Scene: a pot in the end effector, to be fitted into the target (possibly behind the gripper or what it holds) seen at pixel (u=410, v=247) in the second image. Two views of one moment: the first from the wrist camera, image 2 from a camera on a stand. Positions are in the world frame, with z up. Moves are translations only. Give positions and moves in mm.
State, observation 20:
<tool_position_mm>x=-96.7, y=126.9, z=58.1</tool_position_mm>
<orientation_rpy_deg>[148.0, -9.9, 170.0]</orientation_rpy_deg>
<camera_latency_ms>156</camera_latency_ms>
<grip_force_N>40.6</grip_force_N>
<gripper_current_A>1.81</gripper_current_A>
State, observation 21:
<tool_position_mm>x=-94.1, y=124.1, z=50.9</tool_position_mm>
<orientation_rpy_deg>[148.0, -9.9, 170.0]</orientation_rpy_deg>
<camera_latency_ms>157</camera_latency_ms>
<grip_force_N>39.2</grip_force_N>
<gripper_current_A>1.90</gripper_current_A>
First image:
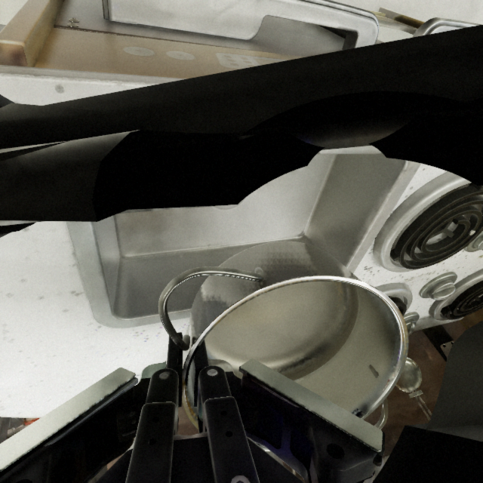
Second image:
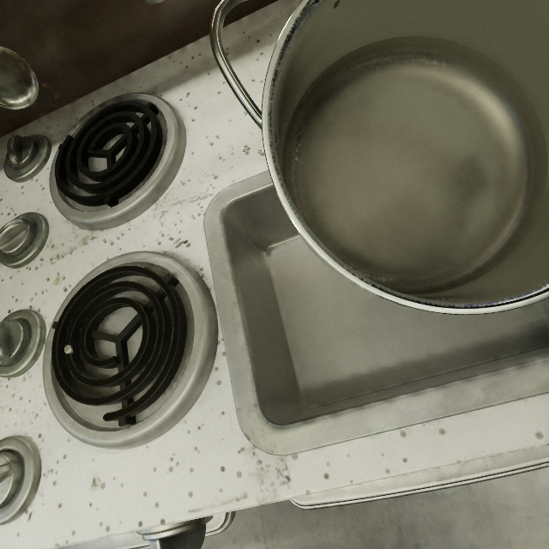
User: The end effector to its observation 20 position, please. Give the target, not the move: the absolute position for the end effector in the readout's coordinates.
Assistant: x=-96.7, y=126.9, z=58.1
